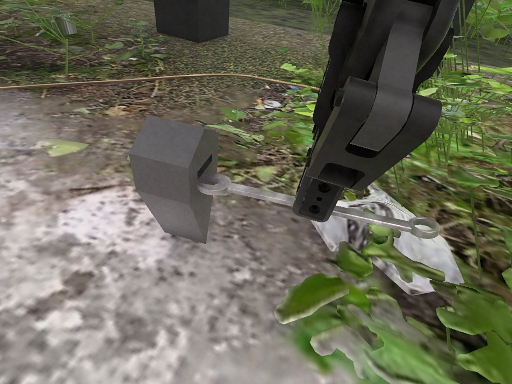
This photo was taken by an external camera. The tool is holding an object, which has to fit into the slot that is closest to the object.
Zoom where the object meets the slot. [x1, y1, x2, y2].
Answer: [190, 90, 350, 250]
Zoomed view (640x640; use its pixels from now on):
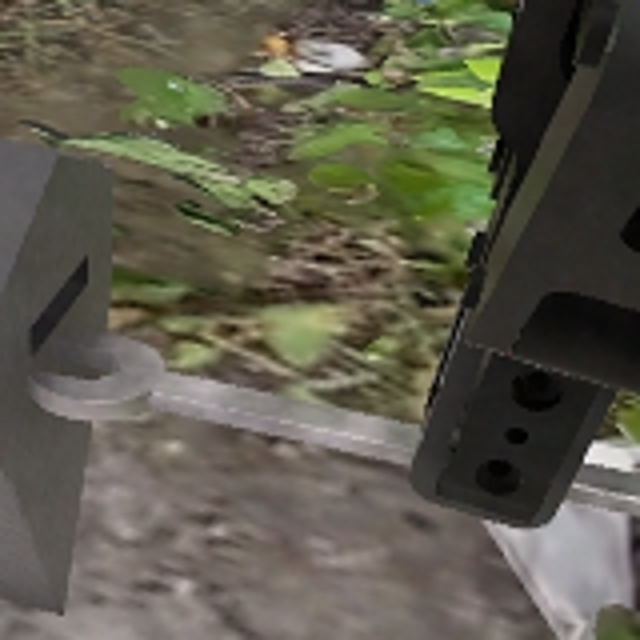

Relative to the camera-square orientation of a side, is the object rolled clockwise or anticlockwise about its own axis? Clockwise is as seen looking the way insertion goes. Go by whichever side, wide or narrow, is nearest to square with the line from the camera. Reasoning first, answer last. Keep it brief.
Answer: Across its leading end, its midline runs from [38, 373] to [39, 352]
Square to the camera, that would run from [36, 374] to [41, 350]
So it's rolled about 32° anticlockwise
Answer: anticlockwise

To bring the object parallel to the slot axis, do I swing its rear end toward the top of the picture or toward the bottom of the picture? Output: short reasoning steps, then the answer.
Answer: Leading end at [38, 362]
50 mm back along its center line: [334, 427]
If it were straight, that would be at [332, 436]
The difference has a component of 9.6 px toward the top of the picture
At about 6.29 px/mm, that's 9.6 / 6.29 = 1.5 mm
Its rear end leans asin(1.5 / 50) = 2° that way, so its leading end points toward the bottom of the picture
Answer: down

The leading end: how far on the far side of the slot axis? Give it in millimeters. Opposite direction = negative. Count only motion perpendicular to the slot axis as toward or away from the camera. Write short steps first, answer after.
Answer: Leading end at [38, 362], slot at [60, 304]
Gap along the axis ≈ 2.1 mm
Pushed straight in, it lands at [27, 359]
Its miss has a component of 19.2 px nearer to the camera
Scale that way ≈ 2.01 px/mm
Offset = 19.2 / 2.01 = 9.6 mm
Answer: -9.6

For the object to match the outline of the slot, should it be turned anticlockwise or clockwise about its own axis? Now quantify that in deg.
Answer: 8 deg anticlockwise

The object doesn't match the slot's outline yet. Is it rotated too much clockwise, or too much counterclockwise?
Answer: It's rotated too much clockwise.

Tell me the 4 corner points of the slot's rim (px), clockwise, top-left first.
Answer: [88, 253], [88, 283], [30, 360], [29, 329]

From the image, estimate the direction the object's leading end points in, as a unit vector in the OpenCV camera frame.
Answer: [-0.97, -0.21, 0.15]

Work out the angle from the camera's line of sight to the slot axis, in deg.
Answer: 71

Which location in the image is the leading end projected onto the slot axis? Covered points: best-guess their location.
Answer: [71, 307]
